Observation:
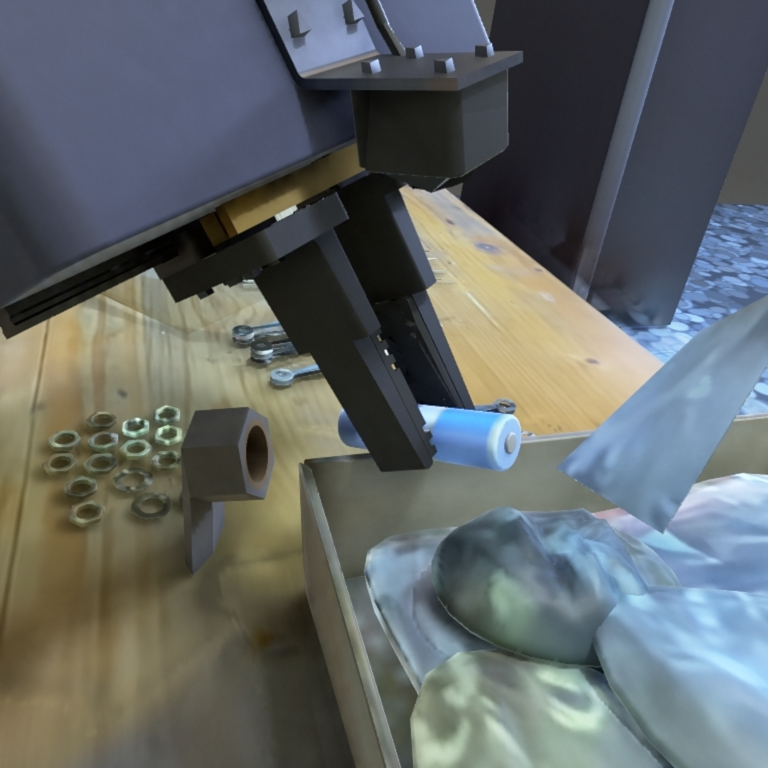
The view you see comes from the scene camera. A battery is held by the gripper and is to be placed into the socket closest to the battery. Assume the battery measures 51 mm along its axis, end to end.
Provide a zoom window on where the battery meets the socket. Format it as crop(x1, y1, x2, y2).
crop(180, 260, 550, 630)
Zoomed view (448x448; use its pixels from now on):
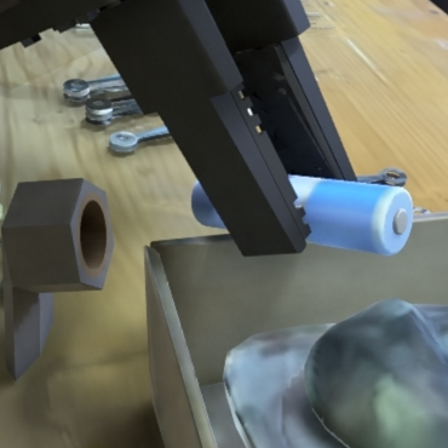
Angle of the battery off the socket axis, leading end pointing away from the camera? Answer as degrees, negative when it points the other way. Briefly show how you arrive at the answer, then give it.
If it were straight, the battery would be seen about 76° from end-on
It's seen about 51° from end-on
Its rear end leans 76 - 51 = 25° towards the camera, so its leading end points away from the camera
Answer: 25
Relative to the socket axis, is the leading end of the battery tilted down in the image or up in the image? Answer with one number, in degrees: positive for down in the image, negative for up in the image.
-10
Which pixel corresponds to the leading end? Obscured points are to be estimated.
[209, 196]
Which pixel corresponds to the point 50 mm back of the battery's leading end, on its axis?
[398, 223]
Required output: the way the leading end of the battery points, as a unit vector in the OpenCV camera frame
[-0.80, -0.08, 0.60]
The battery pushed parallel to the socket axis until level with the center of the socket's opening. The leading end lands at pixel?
[90, 204]
